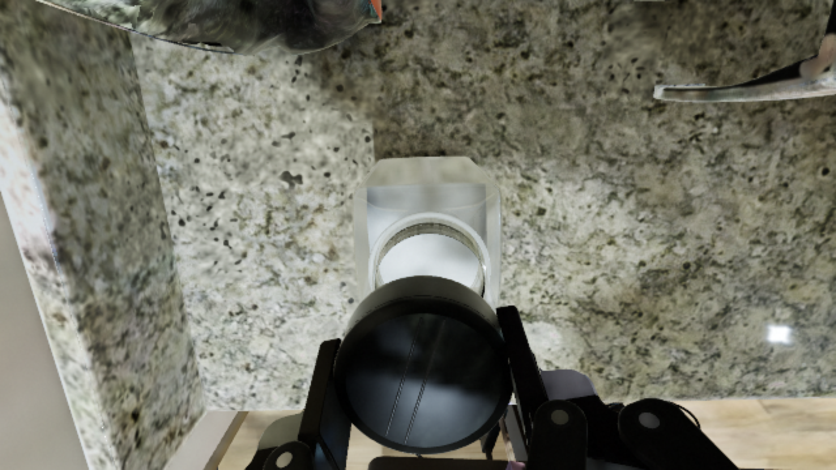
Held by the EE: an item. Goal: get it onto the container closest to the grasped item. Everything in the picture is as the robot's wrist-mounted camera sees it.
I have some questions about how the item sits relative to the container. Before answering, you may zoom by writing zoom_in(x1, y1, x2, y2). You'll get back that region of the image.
zoom_in(320, 150, 590, 420)
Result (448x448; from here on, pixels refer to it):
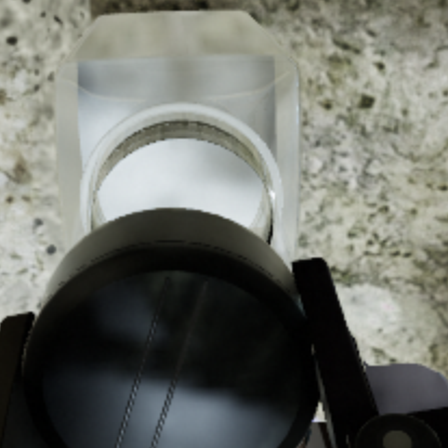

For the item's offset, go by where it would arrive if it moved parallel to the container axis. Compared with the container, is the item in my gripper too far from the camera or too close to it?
It's too far from the camera.
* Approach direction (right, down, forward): [0.00, -0.29, 0.96]
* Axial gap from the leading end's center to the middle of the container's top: 34 mm

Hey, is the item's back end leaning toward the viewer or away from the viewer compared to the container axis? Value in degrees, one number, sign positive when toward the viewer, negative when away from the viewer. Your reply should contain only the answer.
0
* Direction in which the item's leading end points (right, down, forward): [0.02, -0.29, 0.96]
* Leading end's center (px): (172, 328)
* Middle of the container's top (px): (182, 225)
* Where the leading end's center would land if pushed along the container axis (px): (171, 255)
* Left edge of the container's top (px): (85, 229)
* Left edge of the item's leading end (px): (41, 331)
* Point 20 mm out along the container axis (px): (184, 262)

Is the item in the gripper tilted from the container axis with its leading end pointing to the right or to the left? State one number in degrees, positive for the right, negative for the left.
+1
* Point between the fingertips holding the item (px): (171, 313)
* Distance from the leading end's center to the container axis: 9 mm
